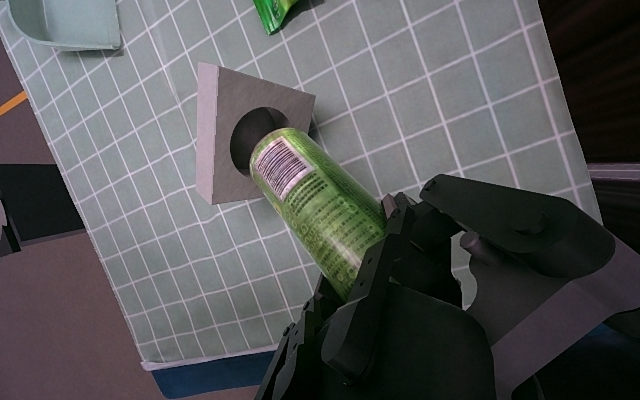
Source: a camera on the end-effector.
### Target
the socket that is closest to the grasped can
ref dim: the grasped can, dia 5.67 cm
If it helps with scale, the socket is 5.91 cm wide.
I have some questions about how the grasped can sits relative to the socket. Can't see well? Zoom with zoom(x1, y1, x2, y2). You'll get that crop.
zoom(130, 30, 400, 300)
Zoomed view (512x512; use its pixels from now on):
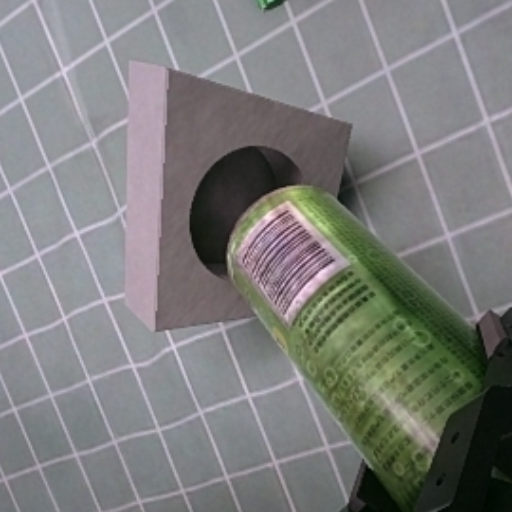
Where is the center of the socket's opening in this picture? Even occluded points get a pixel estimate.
[256, 219]
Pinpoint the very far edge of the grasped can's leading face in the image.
[317, 255]
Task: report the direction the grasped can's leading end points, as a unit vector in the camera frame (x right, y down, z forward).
[-0.60, -0.66, 0.45]
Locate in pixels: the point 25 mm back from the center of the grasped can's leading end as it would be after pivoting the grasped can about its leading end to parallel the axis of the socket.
[319, 258]
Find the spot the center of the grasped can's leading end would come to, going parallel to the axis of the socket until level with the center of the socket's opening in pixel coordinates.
[271, 233]
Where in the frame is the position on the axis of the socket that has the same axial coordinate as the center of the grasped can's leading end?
[267, 225]
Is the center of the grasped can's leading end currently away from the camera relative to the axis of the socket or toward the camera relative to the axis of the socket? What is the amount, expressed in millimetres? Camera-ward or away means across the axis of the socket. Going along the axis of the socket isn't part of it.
10.3 mm away
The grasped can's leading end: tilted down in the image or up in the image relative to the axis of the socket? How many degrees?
16° up
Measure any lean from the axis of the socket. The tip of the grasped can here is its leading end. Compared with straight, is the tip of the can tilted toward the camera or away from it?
The tip is tilted 4° toward the camera.
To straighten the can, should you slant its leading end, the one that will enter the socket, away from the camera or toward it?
away
